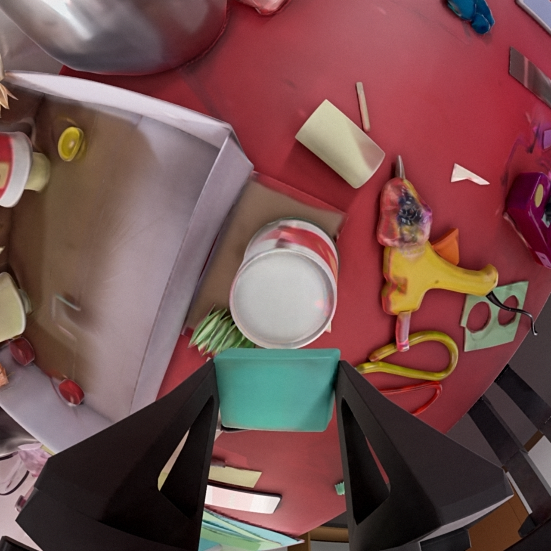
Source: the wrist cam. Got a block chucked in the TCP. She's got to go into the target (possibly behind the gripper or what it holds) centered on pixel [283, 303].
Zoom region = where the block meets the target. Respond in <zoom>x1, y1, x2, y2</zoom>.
<zoom>160, 180, 440, 460</zoom>
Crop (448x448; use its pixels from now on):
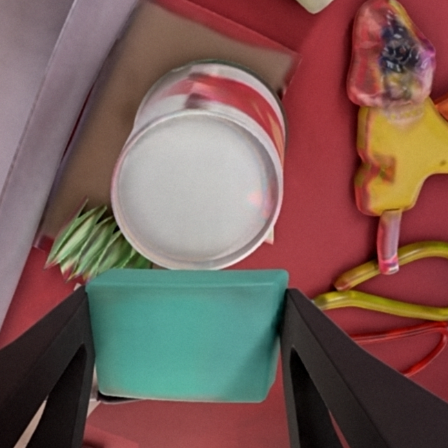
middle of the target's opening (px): (197, 197)
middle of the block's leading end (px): (195, 332)
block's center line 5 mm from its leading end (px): (194, 344)
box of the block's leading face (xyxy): [101, 265, 289, 383]
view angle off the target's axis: 22°
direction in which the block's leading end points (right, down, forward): [0.03, -0.25, 0.97]
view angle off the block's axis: 39°
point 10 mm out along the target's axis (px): (196, 211)
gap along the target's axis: 31.0 mm
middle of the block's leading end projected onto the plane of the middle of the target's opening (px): (196, 272)
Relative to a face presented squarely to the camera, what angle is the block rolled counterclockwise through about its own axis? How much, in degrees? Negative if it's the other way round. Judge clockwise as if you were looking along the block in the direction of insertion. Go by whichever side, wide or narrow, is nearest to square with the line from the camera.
1
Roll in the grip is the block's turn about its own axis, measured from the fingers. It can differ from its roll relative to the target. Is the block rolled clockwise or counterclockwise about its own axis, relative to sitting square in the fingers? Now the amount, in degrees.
1° counterclockwise
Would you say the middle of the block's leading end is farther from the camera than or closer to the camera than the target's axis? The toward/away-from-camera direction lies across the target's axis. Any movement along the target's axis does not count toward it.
farther
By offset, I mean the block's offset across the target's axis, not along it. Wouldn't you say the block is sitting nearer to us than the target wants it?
No
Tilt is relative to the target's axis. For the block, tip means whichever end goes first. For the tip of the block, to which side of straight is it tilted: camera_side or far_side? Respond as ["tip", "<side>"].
["tip", "far_side"]
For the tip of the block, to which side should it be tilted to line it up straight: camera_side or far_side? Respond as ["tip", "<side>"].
["tip", "camera_side"]
